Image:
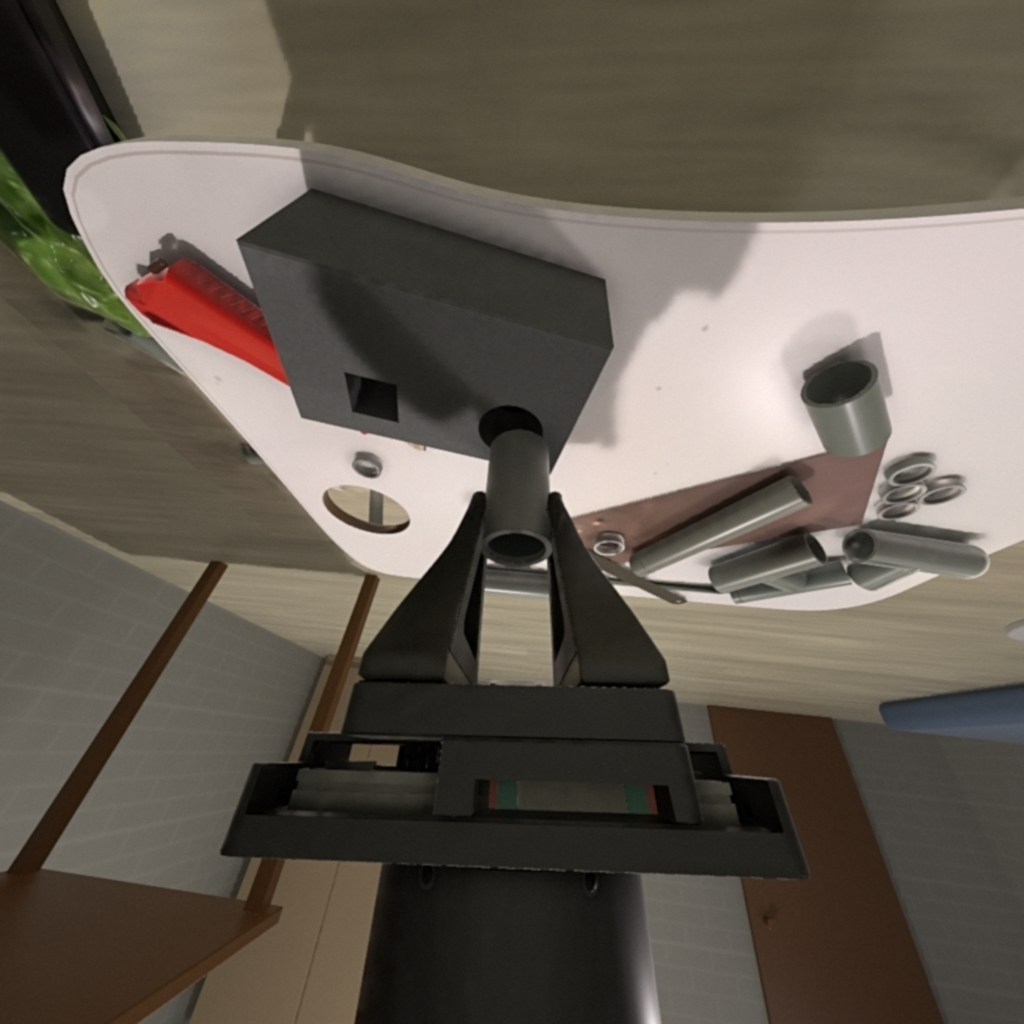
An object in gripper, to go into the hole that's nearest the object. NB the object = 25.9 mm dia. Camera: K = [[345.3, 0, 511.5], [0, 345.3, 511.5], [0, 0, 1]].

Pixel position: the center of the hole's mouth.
[510, 432]
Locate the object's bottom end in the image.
[519, 452]
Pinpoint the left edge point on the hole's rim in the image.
[478, 427]
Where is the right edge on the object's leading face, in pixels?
[548, 455]
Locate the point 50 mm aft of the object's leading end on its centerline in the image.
[516, 549]
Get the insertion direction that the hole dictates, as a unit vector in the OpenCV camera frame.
[0.10, -0.82, 0.57]
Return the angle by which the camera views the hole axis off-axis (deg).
43°
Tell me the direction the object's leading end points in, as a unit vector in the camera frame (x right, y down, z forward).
[0.03, -0.80, 0.60]
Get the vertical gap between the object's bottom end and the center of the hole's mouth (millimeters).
3.5 mm
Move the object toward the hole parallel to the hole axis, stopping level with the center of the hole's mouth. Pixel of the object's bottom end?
[519, 446]
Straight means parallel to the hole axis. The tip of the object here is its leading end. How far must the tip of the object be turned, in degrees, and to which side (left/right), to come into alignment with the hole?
3 degrees, right
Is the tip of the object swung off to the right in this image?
No.
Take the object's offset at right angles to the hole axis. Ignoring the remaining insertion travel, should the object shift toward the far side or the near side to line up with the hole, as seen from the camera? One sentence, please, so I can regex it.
It should shift toward the near side.
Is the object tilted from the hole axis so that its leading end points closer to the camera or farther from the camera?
farther
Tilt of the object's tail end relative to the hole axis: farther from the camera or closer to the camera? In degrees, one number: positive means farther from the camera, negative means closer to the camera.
-3
